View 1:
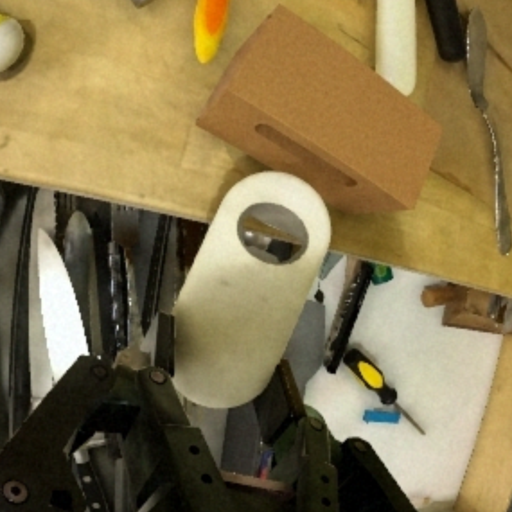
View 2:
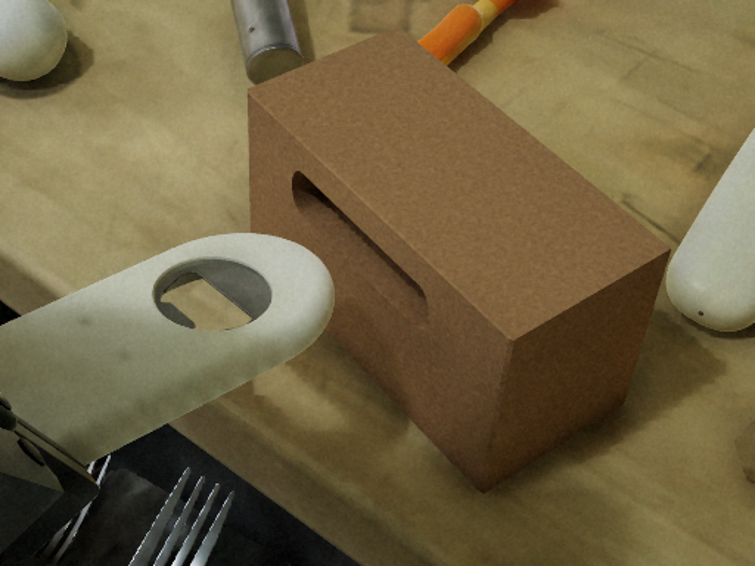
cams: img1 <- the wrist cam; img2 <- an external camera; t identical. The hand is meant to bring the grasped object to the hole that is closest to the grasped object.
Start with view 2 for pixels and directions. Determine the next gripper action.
Turn the grasped object 14.1 degrees clockwise, as seen from its tail end. Move the grasped object 2 mm toward the bottom of the picture. Then push it straight in.

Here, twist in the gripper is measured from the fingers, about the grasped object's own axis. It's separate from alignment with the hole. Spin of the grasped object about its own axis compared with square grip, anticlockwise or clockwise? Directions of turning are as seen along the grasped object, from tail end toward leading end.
Anticlockwise
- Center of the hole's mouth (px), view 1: (307, 156)
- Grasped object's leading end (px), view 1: (297, 177)
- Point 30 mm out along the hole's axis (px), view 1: (279, 215)
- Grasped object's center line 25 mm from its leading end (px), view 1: (273, 229)
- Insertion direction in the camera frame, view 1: [0.40, -0.91, 0.10]
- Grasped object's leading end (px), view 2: (314, 260)
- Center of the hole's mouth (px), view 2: (357, 248)
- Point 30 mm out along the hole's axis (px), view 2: (252, 301)
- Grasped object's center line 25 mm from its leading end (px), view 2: (225, 304)
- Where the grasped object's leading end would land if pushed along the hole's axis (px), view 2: (355, 239)
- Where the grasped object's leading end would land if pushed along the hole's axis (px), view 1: (308, 154)
